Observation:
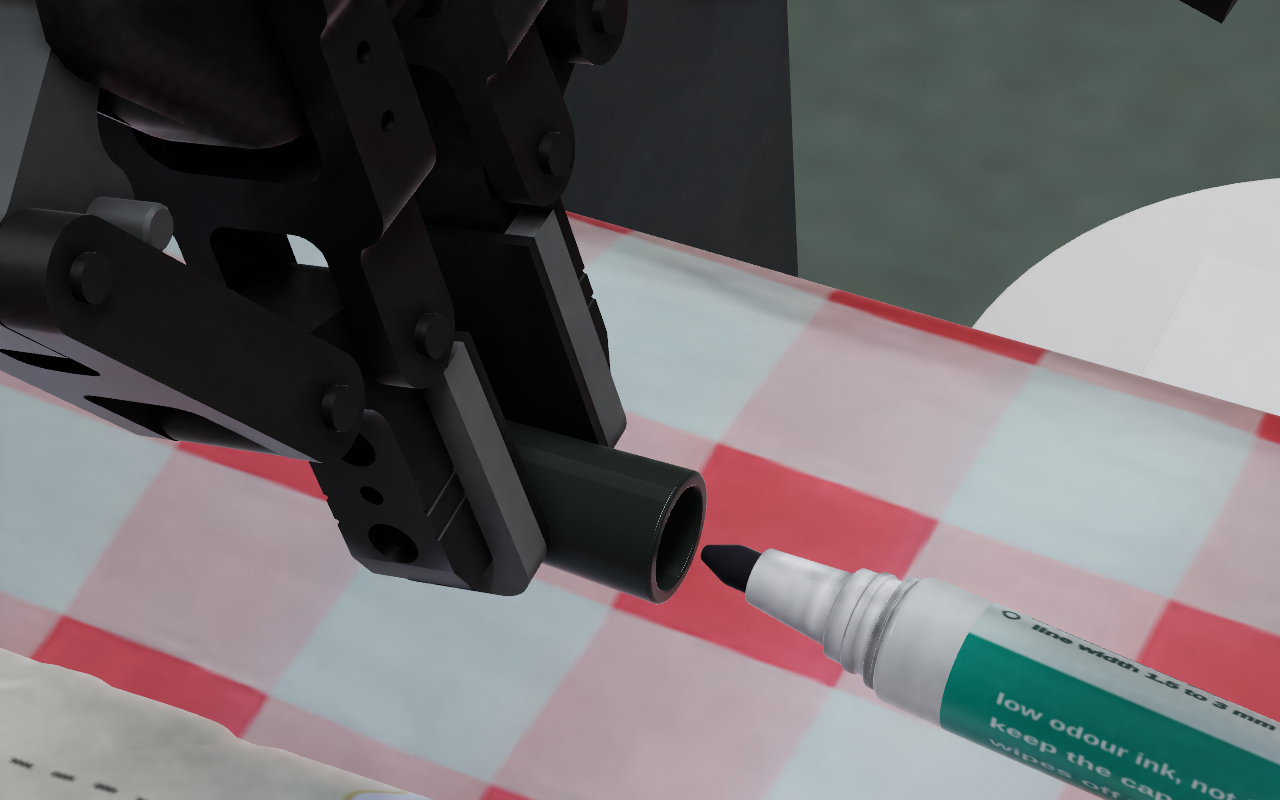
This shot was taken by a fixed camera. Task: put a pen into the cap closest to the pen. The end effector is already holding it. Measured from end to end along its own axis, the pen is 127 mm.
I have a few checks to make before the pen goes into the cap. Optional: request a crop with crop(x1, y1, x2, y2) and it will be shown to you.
crop(550, 390, 920, 760)
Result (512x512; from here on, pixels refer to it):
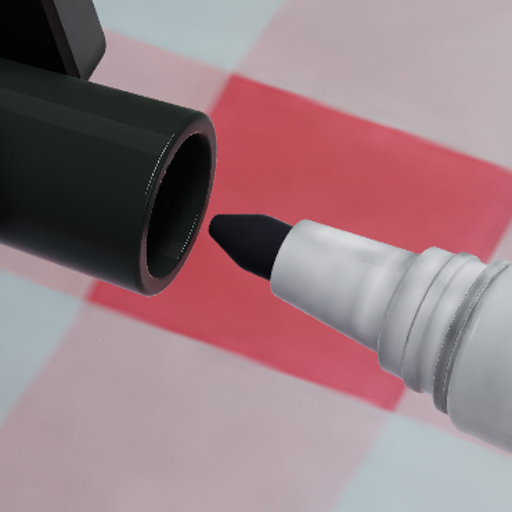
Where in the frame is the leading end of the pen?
(212, 223)
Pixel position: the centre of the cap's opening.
(178, 205)
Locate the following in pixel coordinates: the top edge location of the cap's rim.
(201, 133)
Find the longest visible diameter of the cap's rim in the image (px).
149 px
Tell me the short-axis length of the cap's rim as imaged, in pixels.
45 px
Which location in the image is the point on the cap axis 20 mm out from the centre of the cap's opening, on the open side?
(395, 274)
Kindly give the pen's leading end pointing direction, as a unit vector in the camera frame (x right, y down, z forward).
[-0.87, -0.36, 0.34]
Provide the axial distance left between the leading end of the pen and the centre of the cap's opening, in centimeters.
0.18 cm
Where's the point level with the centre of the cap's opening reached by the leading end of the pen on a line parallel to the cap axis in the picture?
(192, 217)
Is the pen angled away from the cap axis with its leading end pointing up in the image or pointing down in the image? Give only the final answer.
Up
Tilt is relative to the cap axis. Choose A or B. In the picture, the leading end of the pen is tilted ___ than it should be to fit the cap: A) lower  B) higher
B
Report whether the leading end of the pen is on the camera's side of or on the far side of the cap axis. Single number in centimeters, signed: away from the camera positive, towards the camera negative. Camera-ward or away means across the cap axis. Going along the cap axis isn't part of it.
0.48
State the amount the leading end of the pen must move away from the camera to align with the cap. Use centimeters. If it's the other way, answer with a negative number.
-0.48
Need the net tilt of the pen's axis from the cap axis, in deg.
6 degrees
